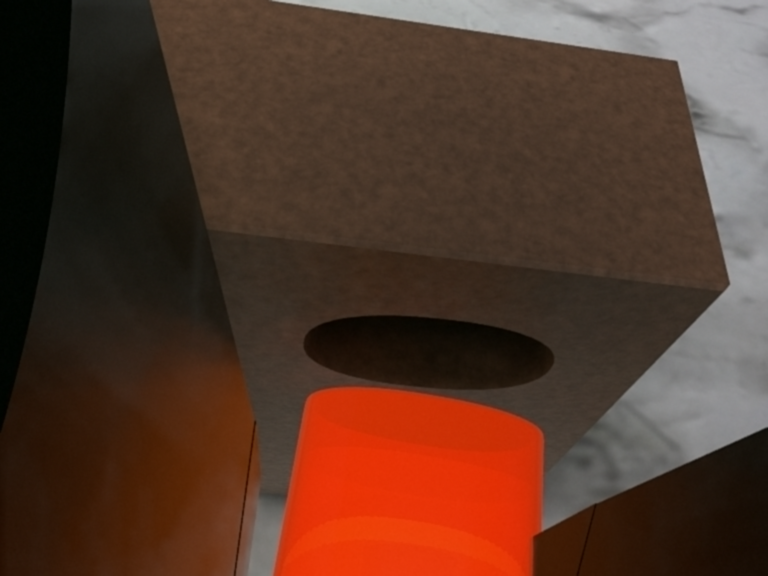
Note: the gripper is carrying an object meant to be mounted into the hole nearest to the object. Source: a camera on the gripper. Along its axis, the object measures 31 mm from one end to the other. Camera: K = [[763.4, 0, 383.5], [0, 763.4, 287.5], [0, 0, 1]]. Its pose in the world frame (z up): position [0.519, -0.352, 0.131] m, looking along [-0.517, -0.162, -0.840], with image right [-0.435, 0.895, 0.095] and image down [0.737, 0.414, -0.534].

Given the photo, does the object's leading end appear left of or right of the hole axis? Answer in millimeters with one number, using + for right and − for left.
-0.4

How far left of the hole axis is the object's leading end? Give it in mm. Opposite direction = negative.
+0.4

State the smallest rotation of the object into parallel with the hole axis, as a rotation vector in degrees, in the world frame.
[0, 0, 5]

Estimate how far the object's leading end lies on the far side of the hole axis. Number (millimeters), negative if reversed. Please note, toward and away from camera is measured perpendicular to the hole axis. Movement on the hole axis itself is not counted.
+3.0

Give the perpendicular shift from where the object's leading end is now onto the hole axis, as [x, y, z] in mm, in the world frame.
[0.0, 0.0, 3.1]

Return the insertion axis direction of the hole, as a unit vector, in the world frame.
[-0.92, -0.39, 0.00]

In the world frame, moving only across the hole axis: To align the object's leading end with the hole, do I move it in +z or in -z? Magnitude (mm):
+z, 3.1 mm
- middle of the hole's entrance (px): (428, 355)
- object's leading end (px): (424, 421)
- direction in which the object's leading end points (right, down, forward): [0.13, -0.84, 0.53]
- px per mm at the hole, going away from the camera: 4.2
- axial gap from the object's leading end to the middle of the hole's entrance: 6.5 mm
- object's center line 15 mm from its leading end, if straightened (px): (421, 563)
